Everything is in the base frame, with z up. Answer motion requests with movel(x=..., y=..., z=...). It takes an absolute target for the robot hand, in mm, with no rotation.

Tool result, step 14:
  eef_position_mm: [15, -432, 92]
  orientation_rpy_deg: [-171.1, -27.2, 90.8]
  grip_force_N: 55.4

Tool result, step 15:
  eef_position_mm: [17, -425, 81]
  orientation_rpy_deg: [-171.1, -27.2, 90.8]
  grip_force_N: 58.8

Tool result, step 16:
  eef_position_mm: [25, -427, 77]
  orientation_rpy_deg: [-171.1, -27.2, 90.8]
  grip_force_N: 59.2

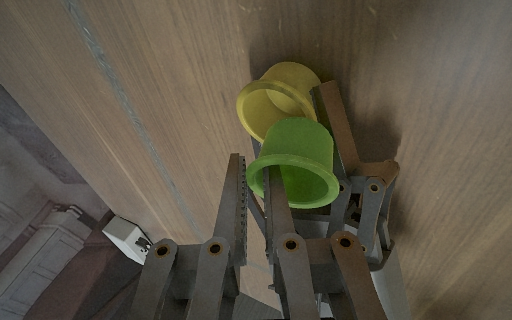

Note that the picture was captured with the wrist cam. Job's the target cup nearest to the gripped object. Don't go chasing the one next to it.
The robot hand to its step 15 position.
movel(x=17, y=-425, z=81)

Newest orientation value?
[-171.1, -27.2, 90.8]
